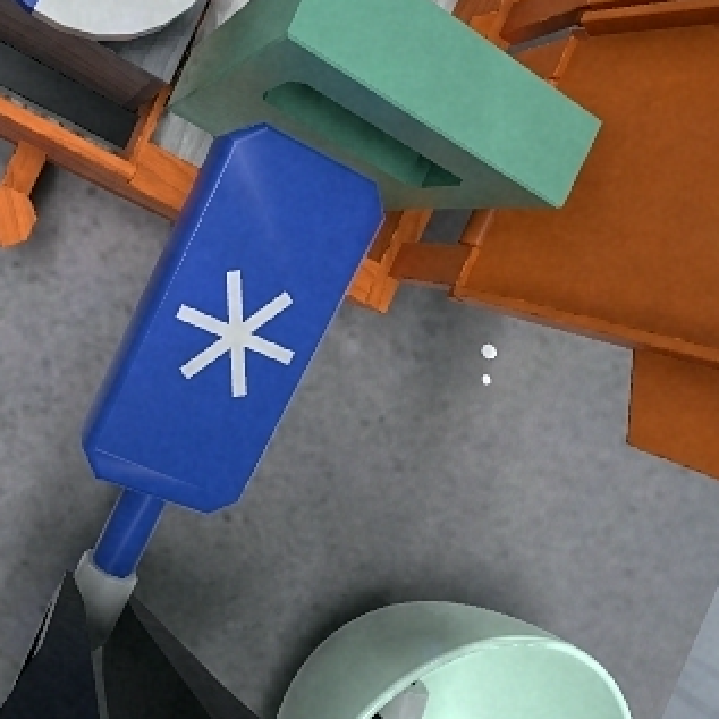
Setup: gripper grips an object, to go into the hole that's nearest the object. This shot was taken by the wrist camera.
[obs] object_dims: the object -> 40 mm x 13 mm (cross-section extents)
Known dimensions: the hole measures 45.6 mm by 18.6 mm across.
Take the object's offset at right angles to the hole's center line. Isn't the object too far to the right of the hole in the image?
No

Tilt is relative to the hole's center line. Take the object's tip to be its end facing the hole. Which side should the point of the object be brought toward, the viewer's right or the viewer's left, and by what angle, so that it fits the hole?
The viewer's left, 2°

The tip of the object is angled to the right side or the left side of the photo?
It is angled to the right side.

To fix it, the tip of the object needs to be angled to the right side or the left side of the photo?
It needs to be angled to the left side.

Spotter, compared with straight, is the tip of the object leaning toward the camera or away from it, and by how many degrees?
Toward the camera, 6°

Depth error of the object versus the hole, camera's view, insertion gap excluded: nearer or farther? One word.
nearer

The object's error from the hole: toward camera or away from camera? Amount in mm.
Toward camera, 2.3 mm.

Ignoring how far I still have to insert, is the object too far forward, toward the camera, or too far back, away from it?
It's too far forward.
